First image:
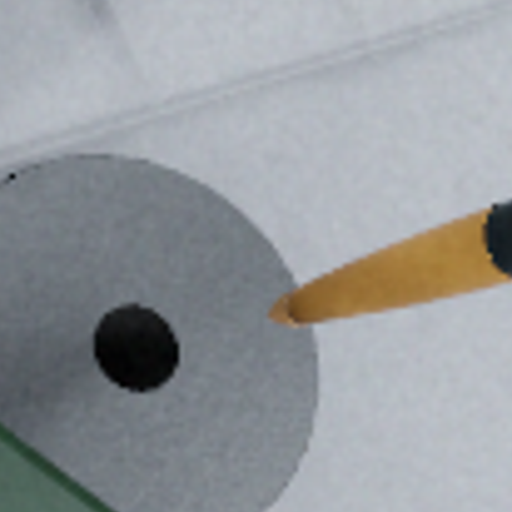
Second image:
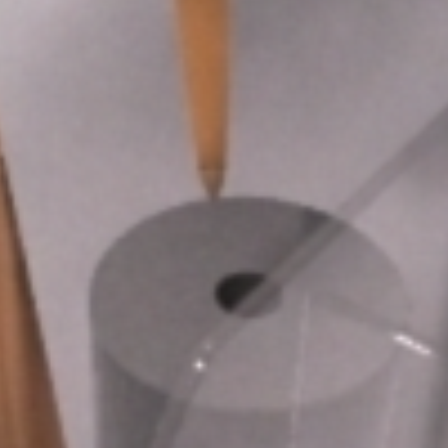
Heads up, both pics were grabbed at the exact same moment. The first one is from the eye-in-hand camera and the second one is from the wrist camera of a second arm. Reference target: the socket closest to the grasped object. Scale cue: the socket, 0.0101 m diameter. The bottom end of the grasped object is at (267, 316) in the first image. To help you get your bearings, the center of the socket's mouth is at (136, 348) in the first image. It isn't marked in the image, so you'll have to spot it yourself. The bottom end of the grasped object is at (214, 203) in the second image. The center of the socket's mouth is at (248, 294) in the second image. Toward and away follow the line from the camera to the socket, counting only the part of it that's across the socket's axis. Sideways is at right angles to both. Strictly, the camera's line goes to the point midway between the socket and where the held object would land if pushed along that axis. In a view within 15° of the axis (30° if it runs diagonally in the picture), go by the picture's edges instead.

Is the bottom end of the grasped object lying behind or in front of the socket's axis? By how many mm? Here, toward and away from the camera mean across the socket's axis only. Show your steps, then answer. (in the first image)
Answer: The first image: leading end at (267, 316), socket at (136, 348)
The second image: leading end at (214, 203), socket at (248, 294)
Let g be the gap along the axis, d the offset away from the first image's camera, and s the offset downward in the first image
s ≈ 4.5 mm
In the first image it looks 12.7 mm out along the axis: 0.53 g + 0.85 d - 0.02 s = 12.7
In the second image it looks 12.0 mm out along the axis: 0.75 g - 0.61 d + 0.26 s = 12.0
Solving: g = 17.7 mm, d = 4.0 mm
So: behind, 4.0 mm
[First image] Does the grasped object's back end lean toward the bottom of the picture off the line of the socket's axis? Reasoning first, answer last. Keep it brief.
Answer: Leading end at (267, 316)
30 mm back along its center line: (436, 264)
If it were straight, that would be at (427, 220)
The difference has a component of 42.0 px toward the bottom of the picture
At about 10.31 px/mm, that's 42.0 / 10.31 = 4.1 mm
Its back end leans asin(4.1 / 30) = 8° that way, so its leading end points toward the top of the picture
So: yes
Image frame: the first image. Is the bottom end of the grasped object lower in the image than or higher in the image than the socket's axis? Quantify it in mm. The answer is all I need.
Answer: lower, 4.5 mm
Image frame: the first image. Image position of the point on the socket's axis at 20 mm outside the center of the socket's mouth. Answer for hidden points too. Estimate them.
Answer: (228, 290)
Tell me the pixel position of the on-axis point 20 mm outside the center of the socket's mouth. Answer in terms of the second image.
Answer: (257, 183)
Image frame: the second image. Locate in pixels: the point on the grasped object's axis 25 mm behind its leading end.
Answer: (203, 31)
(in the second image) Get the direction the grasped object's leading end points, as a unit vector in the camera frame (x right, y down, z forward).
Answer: [0.09, 0.75, 0.65]
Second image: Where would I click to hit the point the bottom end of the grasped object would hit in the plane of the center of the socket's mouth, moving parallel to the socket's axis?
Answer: (208, 300)
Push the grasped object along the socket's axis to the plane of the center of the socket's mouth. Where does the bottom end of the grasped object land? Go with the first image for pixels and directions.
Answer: (185, 365)
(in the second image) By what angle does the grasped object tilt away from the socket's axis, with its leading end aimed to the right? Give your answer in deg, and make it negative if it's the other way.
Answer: 6
